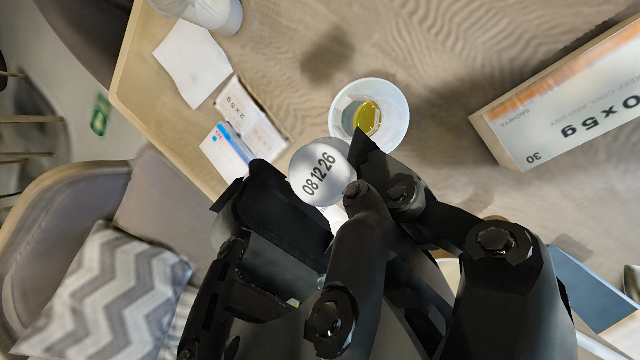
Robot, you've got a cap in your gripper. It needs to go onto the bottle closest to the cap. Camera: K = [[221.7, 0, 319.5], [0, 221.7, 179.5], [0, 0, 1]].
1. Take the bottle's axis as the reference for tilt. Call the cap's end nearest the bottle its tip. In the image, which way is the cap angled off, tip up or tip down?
Tip up

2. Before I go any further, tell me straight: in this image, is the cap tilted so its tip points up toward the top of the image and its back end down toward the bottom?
Yes

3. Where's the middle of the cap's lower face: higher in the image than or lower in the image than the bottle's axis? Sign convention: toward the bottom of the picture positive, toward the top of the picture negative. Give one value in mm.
25

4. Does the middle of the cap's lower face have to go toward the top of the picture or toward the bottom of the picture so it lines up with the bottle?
Up

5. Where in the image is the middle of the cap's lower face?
(330,166)

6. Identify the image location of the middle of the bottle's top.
(354,118)

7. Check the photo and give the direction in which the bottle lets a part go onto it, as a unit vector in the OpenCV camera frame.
[0.31, -0.22, 0.93]

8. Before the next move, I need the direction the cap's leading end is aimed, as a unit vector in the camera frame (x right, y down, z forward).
[0.33, -0.27, 0.90]

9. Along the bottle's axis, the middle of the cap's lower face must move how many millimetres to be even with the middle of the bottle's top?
Unclear from nearly end-on: roughly 12 to 26 mm. A side view would settle it.

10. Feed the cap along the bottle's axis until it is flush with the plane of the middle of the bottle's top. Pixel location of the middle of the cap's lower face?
(337,162)

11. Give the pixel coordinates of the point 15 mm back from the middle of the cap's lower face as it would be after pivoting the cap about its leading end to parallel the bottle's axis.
(321,171)
